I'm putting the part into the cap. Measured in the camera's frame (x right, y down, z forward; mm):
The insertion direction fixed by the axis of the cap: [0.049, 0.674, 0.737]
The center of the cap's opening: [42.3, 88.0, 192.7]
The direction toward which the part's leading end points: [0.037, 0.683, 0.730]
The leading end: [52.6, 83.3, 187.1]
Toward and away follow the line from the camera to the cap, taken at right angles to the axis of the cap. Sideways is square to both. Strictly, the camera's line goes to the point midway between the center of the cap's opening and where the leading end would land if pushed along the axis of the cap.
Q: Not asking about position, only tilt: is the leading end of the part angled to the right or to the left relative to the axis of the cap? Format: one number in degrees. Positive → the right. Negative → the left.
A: 0
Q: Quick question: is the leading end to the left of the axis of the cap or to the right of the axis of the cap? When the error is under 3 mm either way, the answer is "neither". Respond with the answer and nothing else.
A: Right
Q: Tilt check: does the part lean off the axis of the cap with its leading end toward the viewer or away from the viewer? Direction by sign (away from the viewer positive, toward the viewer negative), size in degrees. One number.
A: -1
